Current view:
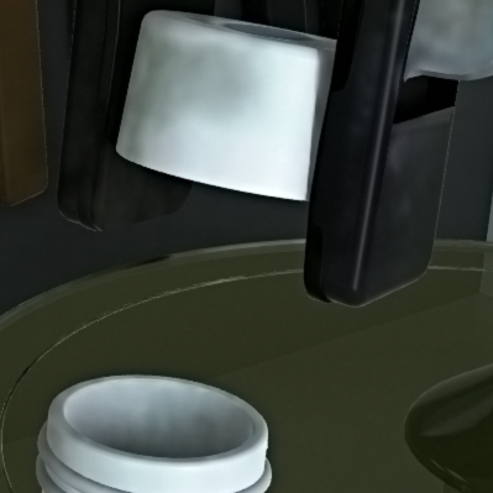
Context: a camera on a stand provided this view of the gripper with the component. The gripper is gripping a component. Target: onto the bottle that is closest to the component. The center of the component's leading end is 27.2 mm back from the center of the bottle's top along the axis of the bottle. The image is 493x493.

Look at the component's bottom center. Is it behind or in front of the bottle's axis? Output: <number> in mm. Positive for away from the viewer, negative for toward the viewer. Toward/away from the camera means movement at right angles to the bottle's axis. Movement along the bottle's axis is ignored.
+10.4
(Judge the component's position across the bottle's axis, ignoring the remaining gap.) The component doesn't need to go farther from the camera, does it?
No, it doesn't.
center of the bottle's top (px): (158, 415)
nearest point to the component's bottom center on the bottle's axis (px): (179, 193)
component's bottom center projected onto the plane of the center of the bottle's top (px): (219, 387)
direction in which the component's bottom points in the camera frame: [-0.18, 0.97, 0.13]
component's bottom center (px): (240, 173)
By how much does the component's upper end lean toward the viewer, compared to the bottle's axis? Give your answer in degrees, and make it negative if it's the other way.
-9
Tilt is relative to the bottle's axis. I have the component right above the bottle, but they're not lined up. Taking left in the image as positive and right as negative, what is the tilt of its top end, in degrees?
-5°
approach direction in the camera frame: [-0.08, 0.96, 0.27]
